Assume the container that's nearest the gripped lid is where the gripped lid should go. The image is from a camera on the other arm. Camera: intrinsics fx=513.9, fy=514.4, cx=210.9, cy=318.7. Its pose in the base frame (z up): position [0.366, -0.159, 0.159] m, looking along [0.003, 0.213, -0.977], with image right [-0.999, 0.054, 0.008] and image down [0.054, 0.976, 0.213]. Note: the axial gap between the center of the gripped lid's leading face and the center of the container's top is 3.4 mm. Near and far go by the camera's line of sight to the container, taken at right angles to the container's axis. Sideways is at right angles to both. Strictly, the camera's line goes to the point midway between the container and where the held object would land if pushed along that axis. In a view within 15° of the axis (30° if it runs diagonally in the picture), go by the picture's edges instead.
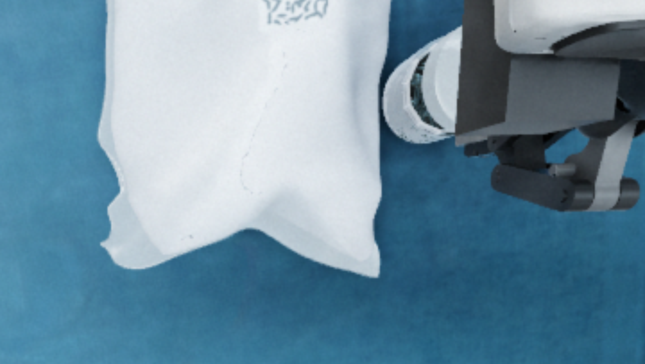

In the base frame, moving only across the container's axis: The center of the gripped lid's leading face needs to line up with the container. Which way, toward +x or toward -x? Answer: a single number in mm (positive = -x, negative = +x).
-8.6

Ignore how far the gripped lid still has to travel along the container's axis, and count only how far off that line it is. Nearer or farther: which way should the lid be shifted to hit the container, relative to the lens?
Nearer

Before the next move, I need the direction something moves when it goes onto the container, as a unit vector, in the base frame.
[0.00, 0.00, -1.00]

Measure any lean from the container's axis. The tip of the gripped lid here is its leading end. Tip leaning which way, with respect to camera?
Toward the camera.

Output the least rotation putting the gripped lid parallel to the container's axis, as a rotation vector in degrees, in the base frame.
[0, 7, 0]
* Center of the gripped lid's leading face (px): [469, 81]
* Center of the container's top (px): [450, 86]
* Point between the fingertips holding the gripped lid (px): [480, 79]
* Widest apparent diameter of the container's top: 95 px
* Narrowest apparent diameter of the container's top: 84 px
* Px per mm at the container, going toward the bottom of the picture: 1.9
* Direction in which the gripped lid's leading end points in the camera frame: [-0.13, -0.21, 0.97]
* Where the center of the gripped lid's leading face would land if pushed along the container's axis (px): [466, 82]
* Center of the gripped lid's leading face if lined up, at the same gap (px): [453, 85]
